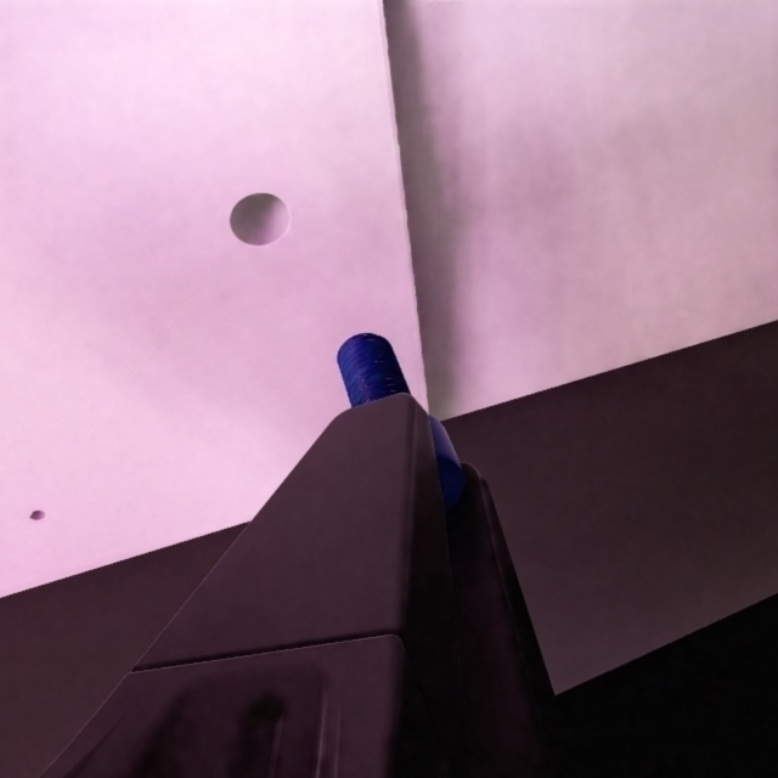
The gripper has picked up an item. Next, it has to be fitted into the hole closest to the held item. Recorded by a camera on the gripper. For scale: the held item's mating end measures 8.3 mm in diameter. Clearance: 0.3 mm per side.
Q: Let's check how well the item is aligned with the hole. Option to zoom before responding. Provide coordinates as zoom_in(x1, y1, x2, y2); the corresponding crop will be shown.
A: zoom_in(200, 200, 520, 520)
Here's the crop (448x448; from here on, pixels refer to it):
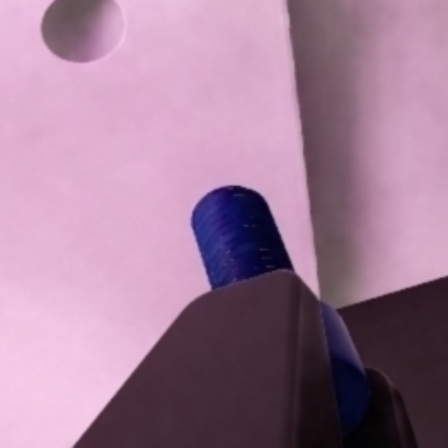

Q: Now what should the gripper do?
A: Tilt the item's rear end 7° away from the viewer, pivoting on its leading end. Move the item 8.1 mm to the left and 12.9 mm toward the viewer. Then slide it straight in.
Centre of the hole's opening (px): [84, 27]
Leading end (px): [229, 215]
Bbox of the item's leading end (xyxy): [191, 182, 268, 247]
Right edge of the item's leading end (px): [267, 203]
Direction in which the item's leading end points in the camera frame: [-0.23, -0.61, 0.76]
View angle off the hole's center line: 33°
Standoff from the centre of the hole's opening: 21.8 mm
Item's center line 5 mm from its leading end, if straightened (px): [242, 247]
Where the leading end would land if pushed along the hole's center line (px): [183, 94]
